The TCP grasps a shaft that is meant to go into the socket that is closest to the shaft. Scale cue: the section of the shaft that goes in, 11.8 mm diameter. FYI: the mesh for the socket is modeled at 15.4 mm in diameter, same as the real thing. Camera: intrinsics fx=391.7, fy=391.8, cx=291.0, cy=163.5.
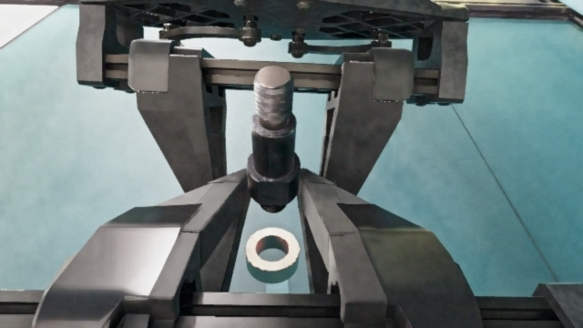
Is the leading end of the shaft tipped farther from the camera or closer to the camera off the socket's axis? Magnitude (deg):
Farther, 11.1 degrees
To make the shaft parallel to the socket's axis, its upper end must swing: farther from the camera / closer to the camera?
Farther
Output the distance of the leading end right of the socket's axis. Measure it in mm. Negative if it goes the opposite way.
0
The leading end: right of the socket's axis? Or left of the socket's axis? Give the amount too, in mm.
0 mm
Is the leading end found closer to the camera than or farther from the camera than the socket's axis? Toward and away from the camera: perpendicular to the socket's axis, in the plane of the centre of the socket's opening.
Farther
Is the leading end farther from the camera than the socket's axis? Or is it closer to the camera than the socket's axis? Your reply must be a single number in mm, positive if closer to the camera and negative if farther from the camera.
-2
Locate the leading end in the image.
[272, 202]
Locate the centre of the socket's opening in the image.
[272, 248]
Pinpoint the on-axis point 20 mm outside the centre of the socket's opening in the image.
[272, 218]
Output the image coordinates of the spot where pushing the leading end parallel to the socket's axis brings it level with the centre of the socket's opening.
[273, 245]
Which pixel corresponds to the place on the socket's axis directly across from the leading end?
[272, 205]
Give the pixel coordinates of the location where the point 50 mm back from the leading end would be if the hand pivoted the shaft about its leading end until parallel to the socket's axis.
[272, 99]
